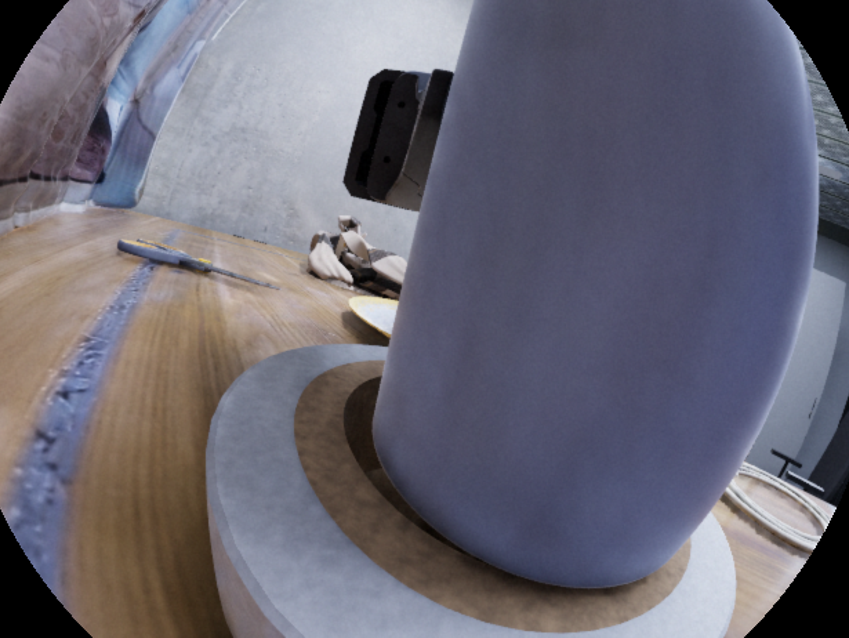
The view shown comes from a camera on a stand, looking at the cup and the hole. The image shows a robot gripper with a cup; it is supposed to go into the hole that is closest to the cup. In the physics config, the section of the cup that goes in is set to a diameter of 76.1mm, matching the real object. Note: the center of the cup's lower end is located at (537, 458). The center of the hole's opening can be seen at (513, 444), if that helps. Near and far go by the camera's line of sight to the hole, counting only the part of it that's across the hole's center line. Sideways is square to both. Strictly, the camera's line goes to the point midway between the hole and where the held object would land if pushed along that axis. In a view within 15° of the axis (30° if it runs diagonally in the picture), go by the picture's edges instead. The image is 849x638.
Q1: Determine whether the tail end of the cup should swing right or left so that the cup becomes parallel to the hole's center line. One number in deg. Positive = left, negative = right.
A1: -1
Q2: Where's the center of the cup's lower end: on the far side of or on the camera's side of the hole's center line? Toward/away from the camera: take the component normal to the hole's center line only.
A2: Camera's side
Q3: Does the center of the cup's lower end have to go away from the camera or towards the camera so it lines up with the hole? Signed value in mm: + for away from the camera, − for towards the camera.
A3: 4
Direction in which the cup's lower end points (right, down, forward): [-0.29, 0.95, 0.12]
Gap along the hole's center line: 1 mm
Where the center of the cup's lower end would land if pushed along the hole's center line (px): (535, 462)
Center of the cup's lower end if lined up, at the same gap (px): (515, 441)
